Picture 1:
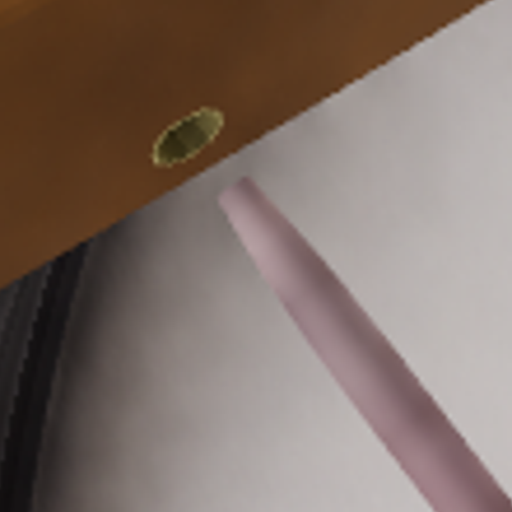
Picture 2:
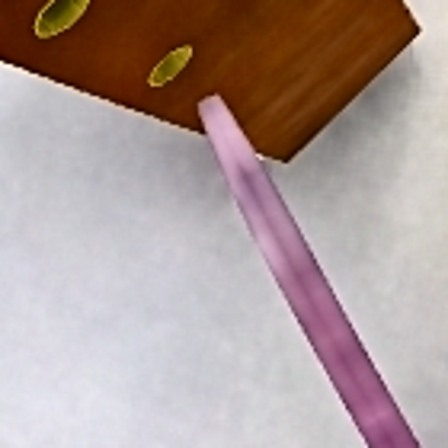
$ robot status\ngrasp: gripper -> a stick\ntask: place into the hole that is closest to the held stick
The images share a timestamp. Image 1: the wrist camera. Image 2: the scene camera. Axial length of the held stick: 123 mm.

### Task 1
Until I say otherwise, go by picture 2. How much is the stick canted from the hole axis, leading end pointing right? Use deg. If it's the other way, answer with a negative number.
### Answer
15.2

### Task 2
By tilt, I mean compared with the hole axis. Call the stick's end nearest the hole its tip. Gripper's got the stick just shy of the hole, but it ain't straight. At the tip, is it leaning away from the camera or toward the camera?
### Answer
Toward

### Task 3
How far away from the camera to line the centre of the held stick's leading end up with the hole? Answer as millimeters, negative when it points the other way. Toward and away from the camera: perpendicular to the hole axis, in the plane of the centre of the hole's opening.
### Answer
-0.4

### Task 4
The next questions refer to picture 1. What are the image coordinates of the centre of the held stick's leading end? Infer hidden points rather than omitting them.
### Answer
(232, 187)

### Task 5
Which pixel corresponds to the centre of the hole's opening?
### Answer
(187, 137)

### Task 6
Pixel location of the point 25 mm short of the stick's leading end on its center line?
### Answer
(464, 495)

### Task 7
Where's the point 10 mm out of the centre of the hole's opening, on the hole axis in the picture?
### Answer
(269, 251)

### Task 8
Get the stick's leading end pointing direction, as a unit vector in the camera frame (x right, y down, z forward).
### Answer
[-0.59, -0.76, 0.26]

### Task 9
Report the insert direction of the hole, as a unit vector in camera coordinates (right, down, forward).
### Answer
[-0.56, -0.65, 0.51]

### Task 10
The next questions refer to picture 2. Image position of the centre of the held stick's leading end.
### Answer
(207, 100)

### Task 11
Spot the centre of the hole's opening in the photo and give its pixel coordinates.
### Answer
(170, 66)

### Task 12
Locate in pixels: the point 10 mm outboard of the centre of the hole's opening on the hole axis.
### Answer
(237, 140)

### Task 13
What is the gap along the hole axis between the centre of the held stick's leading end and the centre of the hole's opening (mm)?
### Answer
5.0 mm

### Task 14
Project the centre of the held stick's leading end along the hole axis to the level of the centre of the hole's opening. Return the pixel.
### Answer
(175, 64)

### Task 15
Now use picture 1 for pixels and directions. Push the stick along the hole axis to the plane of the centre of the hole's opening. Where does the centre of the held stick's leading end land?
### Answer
(192, 131)
